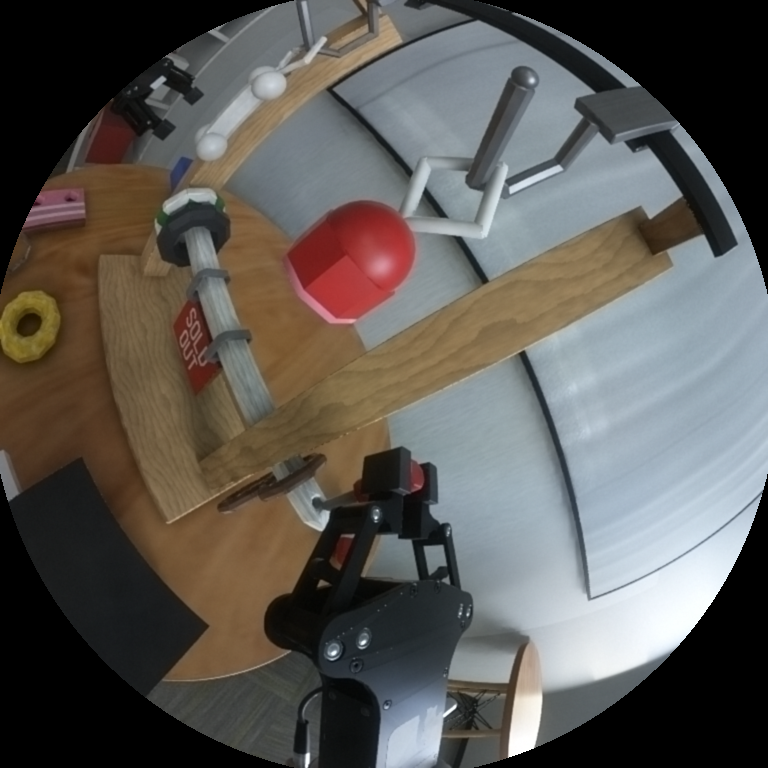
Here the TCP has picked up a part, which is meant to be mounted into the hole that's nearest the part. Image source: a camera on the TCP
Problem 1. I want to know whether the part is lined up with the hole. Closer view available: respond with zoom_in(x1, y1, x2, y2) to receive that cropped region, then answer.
zoom_in(290, 460, 390, 560)
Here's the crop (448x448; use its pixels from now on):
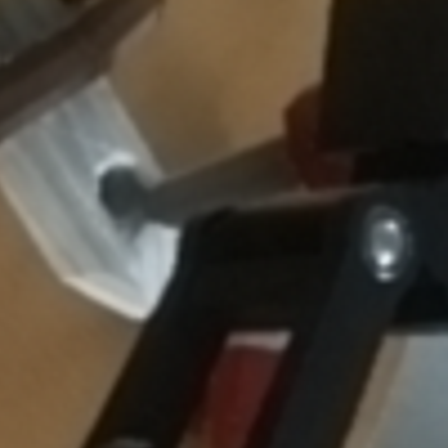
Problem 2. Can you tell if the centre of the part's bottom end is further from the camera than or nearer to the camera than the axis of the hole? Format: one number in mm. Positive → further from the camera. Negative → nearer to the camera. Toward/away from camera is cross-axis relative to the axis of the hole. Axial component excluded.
-2.0
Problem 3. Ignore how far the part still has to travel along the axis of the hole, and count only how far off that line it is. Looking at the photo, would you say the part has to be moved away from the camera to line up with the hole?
Yes
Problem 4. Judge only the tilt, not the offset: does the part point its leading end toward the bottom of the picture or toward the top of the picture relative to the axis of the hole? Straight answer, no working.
Down
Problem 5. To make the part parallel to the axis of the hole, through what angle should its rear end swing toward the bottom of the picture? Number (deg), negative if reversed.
5
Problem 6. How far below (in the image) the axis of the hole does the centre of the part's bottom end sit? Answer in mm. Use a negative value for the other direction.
3.1
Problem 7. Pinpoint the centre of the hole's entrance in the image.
(127, 190)
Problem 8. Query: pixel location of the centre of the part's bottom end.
(148, 213)
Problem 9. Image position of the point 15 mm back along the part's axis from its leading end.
(241, 181)
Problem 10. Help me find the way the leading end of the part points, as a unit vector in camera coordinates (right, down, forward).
[-0.79, 0.49, 0.38]
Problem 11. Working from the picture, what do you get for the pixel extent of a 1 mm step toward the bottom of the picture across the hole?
8.3
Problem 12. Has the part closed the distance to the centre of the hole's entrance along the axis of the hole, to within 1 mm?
No
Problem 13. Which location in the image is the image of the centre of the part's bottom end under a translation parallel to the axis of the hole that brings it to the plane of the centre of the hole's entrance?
(122, 218)
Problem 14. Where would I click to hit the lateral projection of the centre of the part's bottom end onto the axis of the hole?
(153, 184)
